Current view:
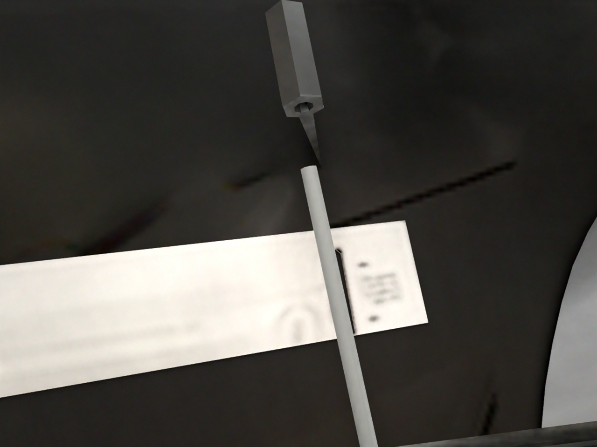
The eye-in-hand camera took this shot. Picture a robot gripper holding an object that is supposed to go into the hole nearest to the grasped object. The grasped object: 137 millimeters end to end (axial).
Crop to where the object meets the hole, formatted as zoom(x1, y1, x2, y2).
zoom(170, 0, 480, 310)
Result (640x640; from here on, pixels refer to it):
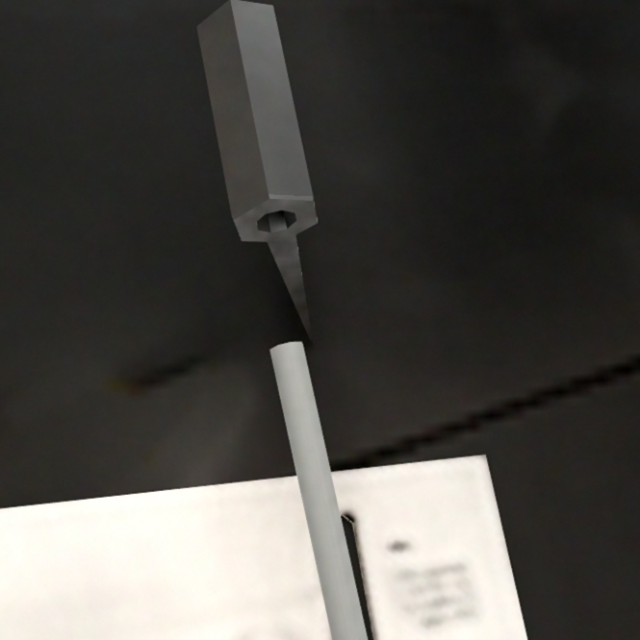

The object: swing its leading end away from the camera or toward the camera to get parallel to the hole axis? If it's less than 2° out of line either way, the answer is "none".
away

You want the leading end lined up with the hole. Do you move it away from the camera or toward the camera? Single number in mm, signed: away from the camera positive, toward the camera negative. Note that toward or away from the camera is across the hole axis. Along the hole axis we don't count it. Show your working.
Leading end at (286, 347), hole at (276, 221)
Gap along the axis ≈ 22.8 mm
Pushed straight in, it lands at (256, 191)
Its miss has a component of 33.9 px toward the camera
Scale that way ≈ 3.59 px/mm
Offset = 33.9 / 3.59 = 9.4 mm
=> 9.4
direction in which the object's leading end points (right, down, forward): [-0.20, -0.97, 0.11]
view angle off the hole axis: 62°
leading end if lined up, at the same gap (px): (304, 366)
